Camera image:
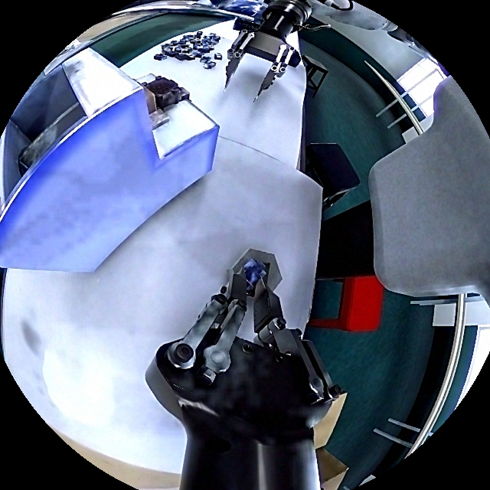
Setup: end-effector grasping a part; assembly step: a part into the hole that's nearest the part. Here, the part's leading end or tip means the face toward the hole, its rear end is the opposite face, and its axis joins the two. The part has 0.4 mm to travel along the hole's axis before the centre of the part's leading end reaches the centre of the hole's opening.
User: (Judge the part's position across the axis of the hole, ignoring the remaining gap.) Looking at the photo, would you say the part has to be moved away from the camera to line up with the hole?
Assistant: Yes
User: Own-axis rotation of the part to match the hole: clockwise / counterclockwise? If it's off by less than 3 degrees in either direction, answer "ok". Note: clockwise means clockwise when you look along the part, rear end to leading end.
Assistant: Counterclockwise
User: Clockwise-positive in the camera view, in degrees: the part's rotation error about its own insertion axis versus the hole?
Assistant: 33°
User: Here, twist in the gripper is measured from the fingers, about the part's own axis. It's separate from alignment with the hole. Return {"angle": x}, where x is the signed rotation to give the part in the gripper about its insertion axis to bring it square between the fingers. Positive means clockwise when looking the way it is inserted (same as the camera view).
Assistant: {"angle": -17}
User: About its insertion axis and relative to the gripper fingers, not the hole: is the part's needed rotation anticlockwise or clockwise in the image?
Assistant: anticlockwise
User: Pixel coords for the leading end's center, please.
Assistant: [247, 276]
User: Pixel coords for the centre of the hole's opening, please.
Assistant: [258, 274]
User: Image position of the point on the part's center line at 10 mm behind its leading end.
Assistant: [250, 276]
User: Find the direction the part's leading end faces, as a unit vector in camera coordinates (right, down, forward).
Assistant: [-0.32, 0.20, 0.93]
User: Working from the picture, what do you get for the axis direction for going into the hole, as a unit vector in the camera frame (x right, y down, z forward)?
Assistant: [-0.31, 0.19, 0.93]
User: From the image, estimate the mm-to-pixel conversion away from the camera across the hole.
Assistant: 1.0
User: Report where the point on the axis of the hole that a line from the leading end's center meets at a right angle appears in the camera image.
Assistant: [259, 274]
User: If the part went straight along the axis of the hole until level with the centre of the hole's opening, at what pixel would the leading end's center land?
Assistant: [247, 276]
